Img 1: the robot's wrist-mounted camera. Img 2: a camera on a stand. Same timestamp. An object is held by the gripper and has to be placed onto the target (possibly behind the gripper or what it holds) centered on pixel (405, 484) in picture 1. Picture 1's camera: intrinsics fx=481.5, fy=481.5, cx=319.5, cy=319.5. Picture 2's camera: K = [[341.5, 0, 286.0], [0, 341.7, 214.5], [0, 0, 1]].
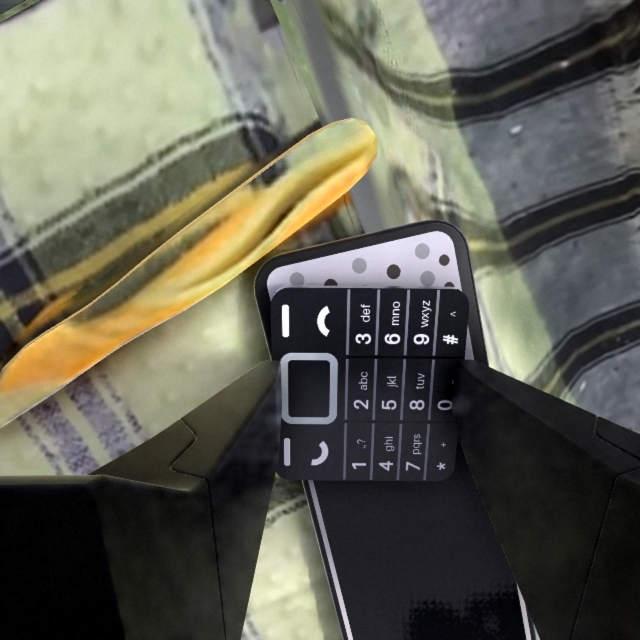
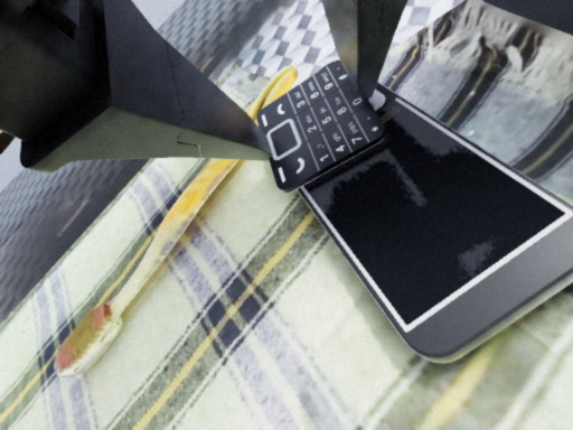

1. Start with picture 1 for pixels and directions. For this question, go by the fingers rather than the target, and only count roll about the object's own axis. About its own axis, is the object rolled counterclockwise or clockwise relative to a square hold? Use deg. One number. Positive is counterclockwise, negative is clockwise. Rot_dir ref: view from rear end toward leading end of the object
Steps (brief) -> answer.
Across its leading end, its midline runs from [273, 384] to [458, 385]
Square in the fingers, that would run from [273, 385] to [458, 384]
So it's rolled about 1° clockwise
=> -1
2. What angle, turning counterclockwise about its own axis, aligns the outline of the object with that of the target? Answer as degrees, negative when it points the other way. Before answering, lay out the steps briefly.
Across its leading end, its midline runs from [273, 384] to [458, 385]
Matched to the target, that would run from [276, 404] to [457, 365]
So it's rolled about 14° clockwise
=> 14
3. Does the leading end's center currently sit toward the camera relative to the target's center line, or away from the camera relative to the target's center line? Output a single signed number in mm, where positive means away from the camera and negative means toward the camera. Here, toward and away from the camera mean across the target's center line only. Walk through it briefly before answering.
Picture 1: leading end at [365, 385], target at [405, 484]
Picture 2: leading end at [315, 125], target at [365, 160]
Let g be the gap along the axis, d the offset away from picture 1's camera, and s the offset to the right in picture 1
s ≈ -2.3 mm
In picture 1 it looks -22.6 mm out along the axis: 0.51 g + 0.86 d + 0.02 s = -22.6
In picture 2 it looks 21.4 mm out along the axis: 0.67 g - 0.71 d + 0.2 s = 21.4
Solving: g = 3.0 mm, d = -28.0 mm
=> -28.0
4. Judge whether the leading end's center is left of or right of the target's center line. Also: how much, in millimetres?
left, 2.3 mm
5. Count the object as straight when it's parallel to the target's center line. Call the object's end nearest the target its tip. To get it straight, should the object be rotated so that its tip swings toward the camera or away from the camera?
Away from the camera
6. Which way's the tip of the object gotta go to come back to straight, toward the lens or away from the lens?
Away
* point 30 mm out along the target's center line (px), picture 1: [432, 570]
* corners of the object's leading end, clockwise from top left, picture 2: [258, 117], [343, 61], [390, 136], [283, 197]
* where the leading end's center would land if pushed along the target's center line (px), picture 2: [318, 130]
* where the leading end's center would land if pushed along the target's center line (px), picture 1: [364, 381]
